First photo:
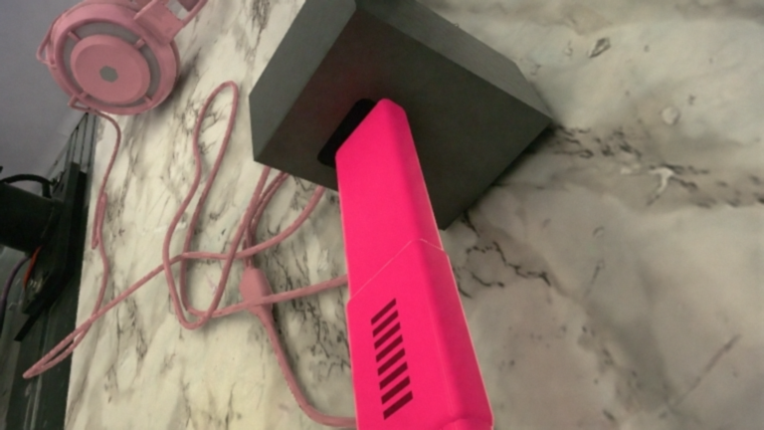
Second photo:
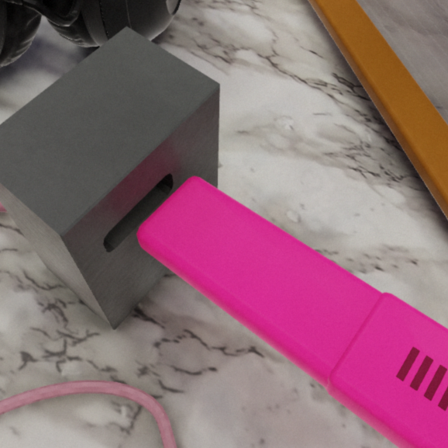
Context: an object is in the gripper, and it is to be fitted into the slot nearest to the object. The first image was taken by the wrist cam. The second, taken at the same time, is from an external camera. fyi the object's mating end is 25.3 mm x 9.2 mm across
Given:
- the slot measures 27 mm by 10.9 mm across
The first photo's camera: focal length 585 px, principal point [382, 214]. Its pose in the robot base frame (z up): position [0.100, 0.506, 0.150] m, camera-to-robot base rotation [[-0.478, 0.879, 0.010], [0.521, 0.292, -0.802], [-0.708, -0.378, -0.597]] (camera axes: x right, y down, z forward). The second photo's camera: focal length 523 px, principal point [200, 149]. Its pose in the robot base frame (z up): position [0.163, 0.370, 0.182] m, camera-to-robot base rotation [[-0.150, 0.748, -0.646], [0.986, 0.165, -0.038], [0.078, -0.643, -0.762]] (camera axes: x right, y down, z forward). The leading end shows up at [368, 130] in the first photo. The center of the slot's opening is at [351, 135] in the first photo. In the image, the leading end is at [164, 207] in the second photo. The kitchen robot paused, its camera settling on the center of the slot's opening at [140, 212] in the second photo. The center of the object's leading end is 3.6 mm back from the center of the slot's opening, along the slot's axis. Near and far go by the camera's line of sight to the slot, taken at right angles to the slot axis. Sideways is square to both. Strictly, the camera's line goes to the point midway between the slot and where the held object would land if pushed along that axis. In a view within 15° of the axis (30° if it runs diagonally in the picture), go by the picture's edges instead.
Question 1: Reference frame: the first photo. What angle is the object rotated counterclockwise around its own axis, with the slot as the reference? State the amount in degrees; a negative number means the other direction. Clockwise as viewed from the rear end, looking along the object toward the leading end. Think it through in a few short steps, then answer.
Across its leading end, its midline runs from [344, 158] to [394, 100]
Matched to the slot, that would run from [346, 159] to [392, 99]
So it's rolled about 4° clockwise
Answer: -4
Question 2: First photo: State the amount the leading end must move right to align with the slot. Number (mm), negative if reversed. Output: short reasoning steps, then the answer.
Leading end at [368, 130], slot at [351, 135]
Gap along the axis ≈ 3.6 mm
Pushed straight in, it lands at [366, 123]
Its miss has a component of 18.1 px right
Scale that way ≈ 3.3 px/mm
Offset = 18.1 / 3.3 = 5.5 mm
Answer: -5.5
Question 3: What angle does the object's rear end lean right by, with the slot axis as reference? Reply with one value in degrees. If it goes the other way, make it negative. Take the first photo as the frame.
-4
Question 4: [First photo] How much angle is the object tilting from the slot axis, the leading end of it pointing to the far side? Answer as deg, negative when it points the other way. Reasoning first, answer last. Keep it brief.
If it were straight, the object would be seen about 39° from end-on
It's seen about 34° from end-on
Its rear end leans 39 - 34 = 5° to the near side, so its leading end points to the far side
Answer: 5
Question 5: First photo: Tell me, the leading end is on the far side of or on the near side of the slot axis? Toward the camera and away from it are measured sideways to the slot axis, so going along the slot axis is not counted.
near side
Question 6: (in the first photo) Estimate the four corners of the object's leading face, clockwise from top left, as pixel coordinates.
[383, 93], [405, 107], [355, 164], [333, 151]
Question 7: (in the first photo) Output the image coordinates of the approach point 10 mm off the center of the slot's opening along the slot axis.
[356, 156]
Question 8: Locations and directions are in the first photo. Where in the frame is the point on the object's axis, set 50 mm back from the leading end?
[390, 249]
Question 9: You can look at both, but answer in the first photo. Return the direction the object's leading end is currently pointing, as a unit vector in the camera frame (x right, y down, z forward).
[-0.12, -0.66, 0.74]
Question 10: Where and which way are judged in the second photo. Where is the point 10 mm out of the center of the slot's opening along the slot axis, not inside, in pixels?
[167, 233]
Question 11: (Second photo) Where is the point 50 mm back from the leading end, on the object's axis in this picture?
[320, 314]
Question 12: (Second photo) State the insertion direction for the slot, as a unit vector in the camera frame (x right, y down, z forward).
[-0.77, -0.53, 0.37]
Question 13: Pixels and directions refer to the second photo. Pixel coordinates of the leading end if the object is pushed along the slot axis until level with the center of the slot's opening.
[155, 200]
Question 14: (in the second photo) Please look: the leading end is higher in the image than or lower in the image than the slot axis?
higher
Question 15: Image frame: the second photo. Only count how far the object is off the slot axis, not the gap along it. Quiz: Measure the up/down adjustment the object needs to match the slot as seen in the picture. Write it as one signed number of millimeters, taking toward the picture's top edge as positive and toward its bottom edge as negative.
-5.3 mm
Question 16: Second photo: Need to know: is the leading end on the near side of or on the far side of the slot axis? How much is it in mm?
far side, 3.3 mm
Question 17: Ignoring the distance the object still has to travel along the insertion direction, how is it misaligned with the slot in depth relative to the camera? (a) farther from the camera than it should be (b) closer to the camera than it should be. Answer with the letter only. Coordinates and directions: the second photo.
a
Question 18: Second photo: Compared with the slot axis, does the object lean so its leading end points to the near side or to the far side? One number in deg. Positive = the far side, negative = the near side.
6
